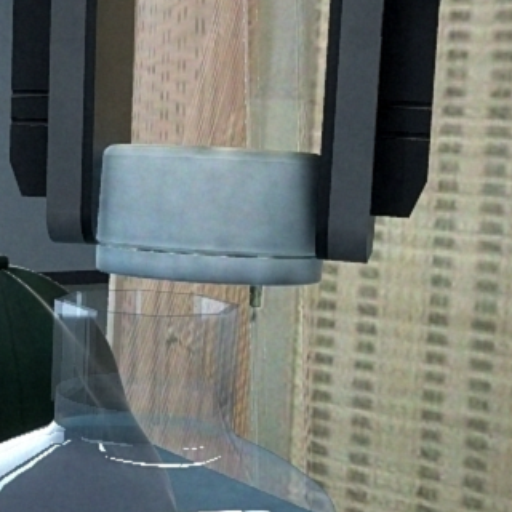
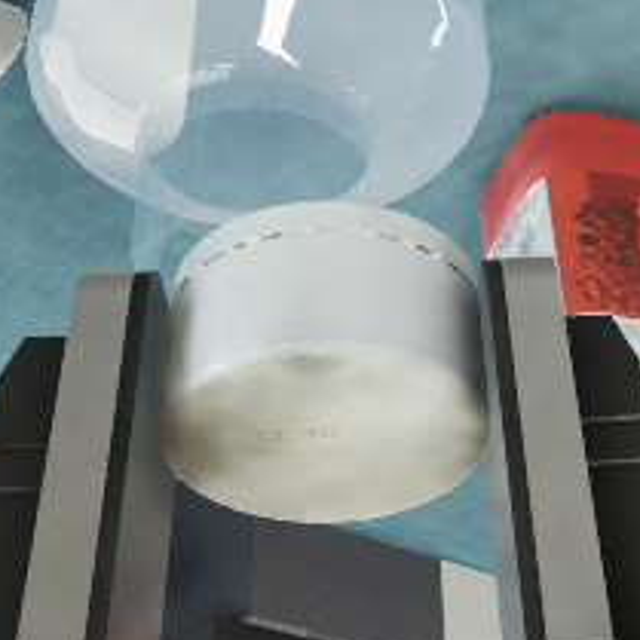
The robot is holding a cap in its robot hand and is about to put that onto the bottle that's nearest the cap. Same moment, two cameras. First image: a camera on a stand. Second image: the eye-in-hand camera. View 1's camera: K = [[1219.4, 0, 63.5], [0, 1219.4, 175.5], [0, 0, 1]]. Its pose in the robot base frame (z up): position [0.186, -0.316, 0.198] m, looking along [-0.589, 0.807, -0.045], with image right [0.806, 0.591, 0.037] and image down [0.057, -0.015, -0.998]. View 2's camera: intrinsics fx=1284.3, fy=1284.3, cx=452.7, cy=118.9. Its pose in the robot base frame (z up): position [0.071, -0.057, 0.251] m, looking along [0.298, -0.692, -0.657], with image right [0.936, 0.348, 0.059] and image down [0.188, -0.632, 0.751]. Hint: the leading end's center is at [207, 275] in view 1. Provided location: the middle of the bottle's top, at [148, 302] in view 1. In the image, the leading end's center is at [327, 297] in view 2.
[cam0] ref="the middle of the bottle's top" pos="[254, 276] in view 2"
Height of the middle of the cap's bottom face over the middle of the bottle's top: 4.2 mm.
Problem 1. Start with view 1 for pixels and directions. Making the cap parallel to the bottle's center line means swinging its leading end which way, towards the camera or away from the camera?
Away

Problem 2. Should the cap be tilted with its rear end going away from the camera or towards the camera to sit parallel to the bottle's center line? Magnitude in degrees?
Towards, 2.8 degrees

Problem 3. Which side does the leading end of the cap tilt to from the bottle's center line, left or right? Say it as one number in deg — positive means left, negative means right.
0.4

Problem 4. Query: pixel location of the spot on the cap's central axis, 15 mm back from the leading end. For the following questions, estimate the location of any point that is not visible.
[212, 168]

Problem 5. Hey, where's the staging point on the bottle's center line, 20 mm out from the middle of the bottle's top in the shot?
[154, 161]

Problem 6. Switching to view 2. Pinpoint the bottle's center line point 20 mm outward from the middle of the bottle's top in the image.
[245, 449]

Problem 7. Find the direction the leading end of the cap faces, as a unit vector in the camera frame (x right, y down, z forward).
[-0.06, -0.72, 0.69]

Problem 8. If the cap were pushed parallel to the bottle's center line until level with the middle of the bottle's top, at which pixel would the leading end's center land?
[327, 263]

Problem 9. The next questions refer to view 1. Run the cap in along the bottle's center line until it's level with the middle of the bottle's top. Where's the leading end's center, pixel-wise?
[206, 304]
